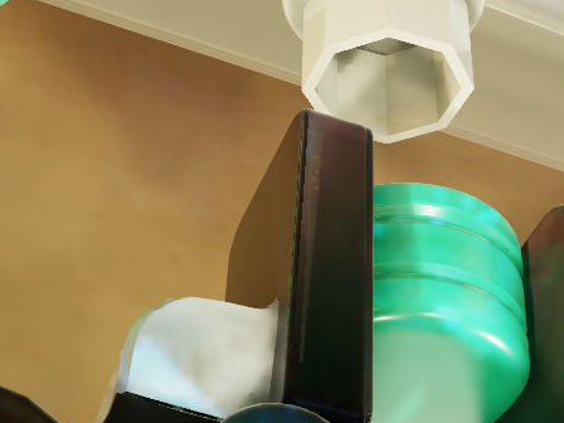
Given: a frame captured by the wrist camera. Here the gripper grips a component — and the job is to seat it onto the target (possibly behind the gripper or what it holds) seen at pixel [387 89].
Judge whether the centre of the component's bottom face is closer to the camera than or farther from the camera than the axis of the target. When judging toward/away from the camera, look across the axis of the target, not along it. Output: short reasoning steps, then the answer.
Leading end at (405, 256), target at (387, 89)
Gap along the axis ≈ 22.0 mm
Pushed straight on, it lands at (398, 104)
Its miss has a component of 15.1 px farther from the camera
Scale that way ≈ 5.55 px/mm
Offset = 15.1 / 5.55 = 2.7 mm
Answer: farther

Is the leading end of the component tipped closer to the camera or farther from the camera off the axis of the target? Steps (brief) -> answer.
Leading end at (405, 256)
10 mm back along its center line: (403, 330)
If it were straight, that would be at (408, 335)
The difference has a component of 4.6 px closer to the camera
At about 4.74 px/mm, that's 4.6 / 4.74 = 1.0 mm
Its tail end leans asin(1.0 / 10) = 6° that way, so its leading end points farther from the camera
Answer: farther

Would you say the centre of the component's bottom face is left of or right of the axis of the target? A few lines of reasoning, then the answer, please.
Leading end at (405, 256), target at (387, 89)
Gap along the axis ≈ 22.0 mm
Pushed straight on, it lands at (398, 104)
Its miss has a component of 10.1 px right
Scale that way ≈ 8.34 px/mm
Offset = 10.1 / 8.34 = 1.2 mm
Answer: right

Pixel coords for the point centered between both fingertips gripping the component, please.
(428, 226)

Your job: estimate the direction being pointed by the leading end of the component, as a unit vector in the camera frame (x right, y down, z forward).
[0.03, -0.76, 0.65]

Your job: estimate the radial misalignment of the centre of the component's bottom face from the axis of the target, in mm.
3.0
